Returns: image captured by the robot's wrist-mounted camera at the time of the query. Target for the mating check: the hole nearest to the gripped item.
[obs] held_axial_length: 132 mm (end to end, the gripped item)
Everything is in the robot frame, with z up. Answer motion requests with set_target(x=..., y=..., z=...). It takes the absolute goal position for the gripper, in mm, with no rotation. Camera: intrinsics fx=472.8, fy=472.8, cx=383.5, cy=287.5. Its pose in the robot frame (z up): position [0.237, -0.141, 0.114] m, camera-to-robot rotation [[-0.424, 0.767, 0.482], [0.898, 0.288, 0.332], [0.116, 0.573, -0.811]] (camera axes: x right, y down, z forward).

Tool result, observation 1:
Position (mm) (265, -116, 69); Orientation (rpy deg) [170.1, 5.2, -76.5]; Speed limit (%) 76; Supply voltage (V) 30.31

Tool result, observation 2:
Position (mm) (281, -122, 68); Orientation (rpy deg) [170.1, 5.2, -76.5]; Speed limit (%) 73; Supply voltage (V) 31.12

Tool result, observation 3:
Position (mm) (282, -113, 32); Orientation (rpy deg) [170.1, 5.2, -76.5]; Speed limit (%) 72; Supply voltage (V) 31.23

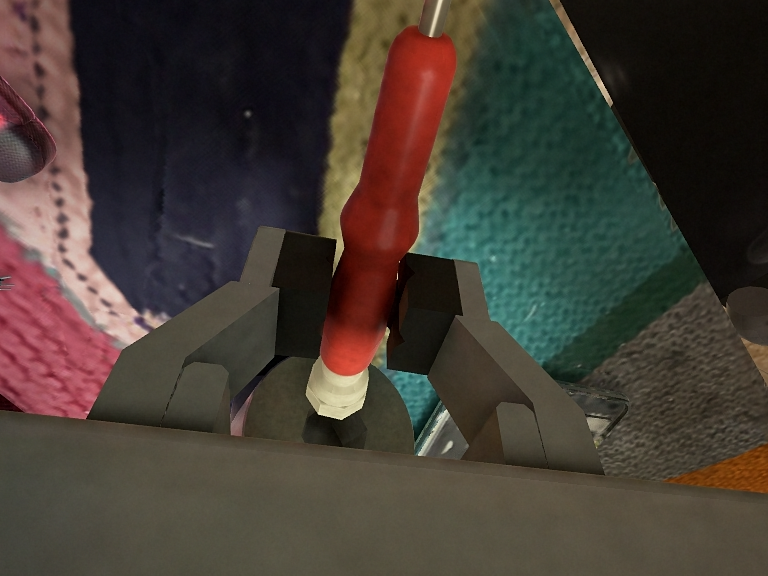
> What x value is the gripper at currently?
282 mm

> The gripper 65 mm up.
set_target(x=282, y=-113, z=97)

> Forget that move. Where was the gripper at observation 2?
(281, -122, 68)
